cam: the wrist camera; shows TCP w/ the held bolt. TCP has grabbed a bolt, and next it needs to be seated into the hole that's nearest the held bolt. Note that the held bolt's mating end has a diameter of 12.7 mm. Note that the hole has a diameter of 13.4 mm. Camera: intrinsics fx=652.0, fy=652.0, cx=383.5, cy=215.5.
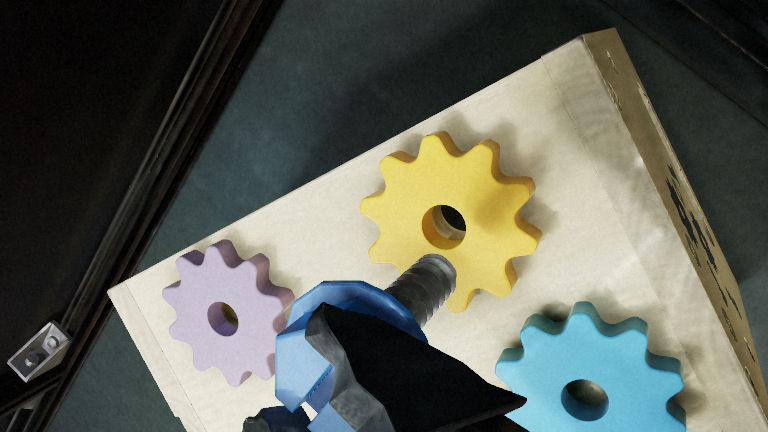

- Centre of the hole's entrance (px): (443, 227)
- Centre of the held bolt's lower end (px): (437, 271)
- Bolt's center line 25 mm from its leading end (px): (399, 309)
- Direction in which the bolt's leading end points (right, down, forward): [0.43, -0.29, 0.86]
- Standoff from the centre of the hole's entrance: 17.8 mm
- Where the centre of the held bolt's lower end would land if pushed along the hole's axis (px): (456, 250)
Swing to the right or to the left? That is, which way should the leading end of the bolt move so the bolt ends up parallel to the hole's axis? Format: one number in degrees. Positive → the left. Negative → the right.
+3
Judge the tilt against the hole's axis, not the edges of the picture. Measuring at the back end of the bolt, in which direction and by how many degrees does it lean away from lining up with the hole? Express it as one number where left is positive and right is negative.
+3°
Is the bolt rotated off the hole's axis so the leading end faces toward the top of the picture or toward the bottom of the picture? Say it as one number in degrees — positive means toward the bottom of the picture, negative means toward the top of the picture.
-2
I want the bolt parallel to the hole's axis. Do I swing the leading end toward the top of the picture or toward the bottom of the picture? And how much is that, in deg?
2 degrees down
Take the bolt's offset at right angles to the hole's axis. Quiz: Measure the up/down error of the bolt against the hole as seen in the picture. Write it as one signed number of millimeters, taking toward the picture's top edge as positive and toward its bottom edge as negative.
-6.6 mm
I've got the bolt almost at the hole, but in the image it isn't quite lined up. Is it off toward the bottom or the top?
bottom
